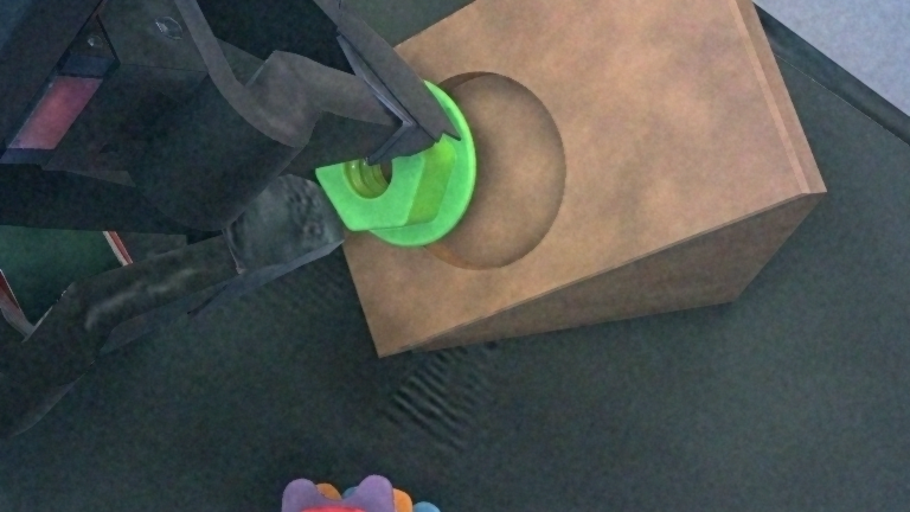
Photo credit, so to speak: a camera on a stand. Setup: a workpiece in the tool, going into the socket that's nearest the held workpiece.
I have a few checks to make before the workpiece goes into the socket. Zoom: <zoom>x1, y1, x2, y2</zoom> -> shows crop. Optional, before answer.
<zoom>200, 0, 670, 470</zoom>
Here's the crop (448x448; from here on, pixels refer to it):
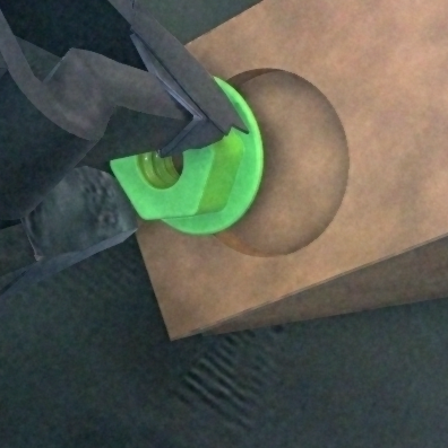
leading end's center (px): [197, 153]
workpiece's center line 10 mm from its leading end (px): [168, 157]
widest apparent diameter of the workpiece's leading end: 163 px
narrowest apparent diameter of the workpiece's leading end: 129 px
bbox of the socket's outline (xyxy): [184, 68, 348, 257]
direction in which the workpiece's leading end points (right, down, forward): [0.57, -0.16, 0.81]
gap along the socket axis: 5.2 mm
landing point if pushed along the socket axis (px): [210, 153]
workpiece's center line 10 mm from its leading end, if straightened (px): [170, 153]
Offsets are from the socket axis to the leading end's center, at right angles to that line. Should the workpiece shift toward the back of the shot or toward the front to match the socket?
Toward the front
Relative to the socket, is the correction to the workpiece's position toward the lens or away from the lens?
Toward the lens
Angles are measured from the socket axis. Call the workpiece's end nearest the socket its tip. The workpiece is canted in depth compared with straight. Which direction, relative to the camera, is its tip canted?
Toward the camera
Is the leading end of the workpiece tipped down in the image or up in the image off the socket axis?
up
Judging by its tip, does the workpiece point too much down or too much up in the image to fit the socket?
up
